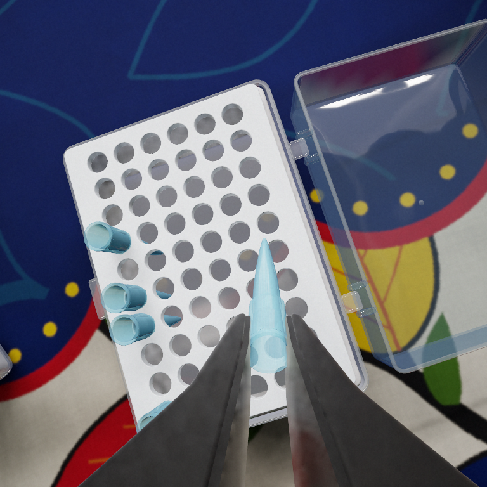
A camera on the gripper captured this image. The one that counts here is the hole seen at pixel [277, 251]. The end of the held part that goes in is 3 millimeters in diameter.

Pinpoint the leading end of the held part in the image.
(264, 240)
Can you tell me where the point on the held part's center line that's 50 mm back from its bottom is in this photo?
(266, 305)
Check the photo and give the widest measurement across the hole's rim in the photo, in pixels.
23 px
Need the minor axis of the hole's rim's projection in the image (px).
22 px
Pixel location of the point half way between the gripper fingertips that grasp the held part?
(265, 326)
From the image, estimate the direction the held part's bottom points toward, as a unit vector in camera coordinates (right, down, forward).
[0.03, -0.32, 0.95]
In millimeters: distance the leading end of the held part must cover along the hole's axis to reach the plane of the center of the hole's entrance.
Hard to tell from nearly end-on: roughly 0 to 11 mm. A look from the side would help.
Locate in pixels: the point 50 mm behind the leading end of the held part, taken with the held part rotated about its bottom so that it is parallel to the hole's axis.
(247, 216)
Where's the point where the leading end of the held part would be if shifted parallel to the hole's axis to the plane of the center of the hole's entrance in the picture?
(266, 242)
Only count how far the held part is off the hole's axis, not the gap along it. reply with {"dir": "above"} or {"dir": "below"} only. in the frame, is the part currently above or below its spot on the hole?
{"dir": "above"}
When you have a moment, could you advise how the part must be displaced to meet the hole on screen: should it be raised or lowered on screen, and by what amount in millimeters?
Lowered, 3.1 mm
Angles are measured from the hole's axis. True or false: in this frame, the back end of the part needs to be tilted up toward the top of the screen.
True
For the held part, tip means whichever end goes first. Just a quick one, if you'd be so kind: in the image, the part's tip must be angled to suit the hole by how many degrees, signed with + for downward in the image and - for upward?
+25°
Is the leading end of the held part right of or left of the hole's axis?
Left
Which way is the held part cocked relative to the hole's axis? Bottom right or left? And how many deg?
Left, 5°
